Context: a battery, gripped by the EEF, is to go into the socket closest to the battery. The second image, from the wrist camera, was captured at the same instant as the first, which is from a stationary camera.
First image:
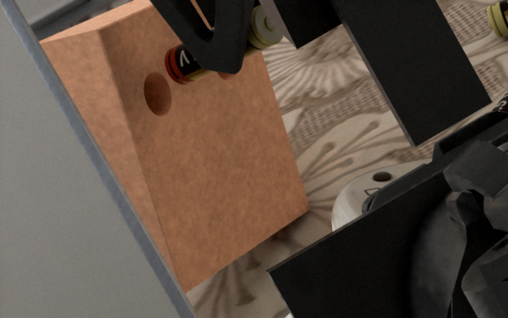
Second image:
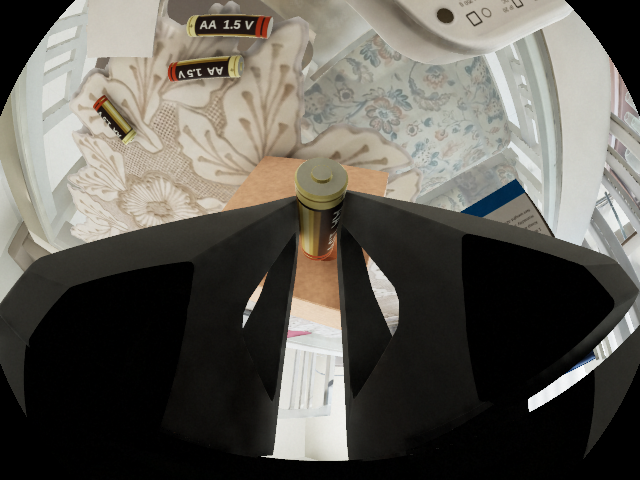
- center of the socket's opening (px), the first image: (157, 93)
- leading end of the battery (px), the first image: (178, 66)
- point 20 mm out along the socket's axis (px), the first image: (202, 83)
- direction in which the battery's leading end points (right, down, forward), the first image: [-0.65, 0.26, 0.71]
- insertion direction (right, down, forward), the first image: [-0.82, 0.16, 0.56]
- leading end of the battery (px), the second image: (316, 246)
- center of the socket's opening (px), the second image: (326, 247)
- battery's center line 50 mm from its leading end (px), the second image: (321, 172)
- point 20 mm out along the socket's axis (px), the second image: (324, 221)
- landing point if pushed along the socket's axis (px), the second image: (319, 259)
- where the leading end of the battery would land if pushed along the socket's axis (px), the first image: (153, 72)
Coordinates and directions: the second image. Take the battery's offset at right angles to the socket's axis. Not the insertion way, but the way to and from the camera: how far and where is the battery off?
6.5 mm too close to the camera
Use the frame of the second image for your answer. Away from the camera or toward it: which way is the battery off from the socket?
toward
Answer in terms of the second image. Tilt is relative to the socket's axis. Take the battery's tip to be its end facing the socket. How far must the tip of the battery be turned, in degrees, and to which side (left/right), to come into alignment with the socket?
5 degrees, right
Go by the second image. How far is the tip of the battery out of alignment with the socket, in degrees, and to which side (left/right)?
5 degrees, left
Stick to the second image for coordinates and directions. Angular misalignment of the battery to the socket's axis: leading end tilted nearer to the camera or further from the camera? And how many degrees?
further, 13°
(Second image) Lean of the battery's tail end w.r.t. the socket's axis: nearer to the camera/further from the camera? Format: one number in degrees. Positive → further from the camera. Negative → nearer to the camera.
-13
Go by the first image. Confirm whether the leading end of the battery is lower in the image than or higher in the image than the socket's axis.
higher
